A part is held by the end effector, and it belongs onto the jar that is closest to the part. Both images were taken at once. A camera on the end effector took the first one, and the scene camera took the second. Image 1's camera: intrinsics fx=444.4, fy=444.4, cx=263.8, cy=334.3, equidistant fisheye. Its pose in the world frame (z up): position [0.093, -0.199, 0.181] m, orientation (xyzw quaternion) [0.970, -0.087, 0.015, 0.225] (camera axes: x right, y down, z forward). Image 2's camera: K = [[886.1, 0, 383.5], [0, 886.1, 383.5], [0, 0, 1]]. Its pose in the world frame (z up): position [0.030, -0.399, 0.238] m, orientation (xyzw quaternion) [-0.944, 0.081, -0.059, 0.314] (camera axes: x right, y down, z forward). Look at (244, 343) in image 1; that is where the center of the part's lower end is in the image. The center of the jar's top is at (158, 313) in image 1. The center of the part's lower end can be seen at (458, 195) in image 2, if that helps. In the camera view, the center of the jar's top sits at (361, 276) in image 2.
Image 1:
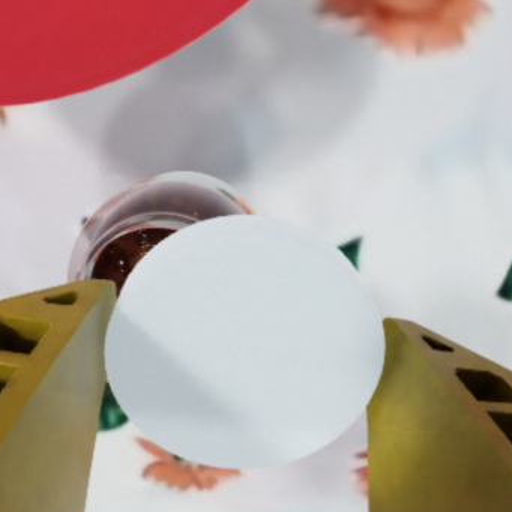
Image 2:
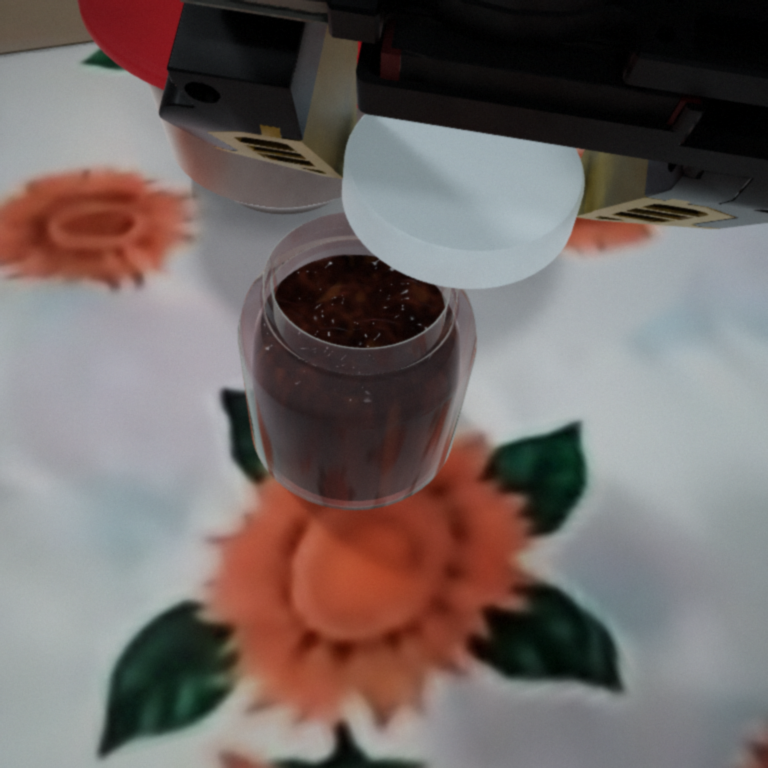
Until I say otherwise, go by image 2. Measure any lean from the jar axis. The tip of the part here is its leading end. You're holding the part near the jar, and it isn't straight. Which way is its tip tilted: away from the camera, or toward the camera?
away

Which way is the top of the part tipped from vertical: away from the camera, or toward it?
toward

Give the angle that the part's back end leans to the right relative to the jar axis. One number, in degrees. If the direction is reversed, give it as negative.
1

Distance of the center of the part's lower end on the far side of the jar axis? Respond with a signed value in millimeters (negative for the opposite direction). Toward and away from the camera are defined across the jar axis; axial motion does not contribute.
5.8
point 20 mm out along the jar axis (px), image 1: (146, 347)
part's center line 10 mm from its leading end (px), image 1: (246, 370)
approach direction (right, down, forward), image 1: [-0.07, -0.43, 0.90]
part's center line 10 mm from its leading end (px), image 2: (465, 165)
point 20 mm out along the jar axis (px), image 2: (364, 218)
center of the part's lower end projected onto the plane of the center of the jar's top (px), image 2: (446, 269)
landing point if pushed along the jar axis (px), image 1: (241, 300)
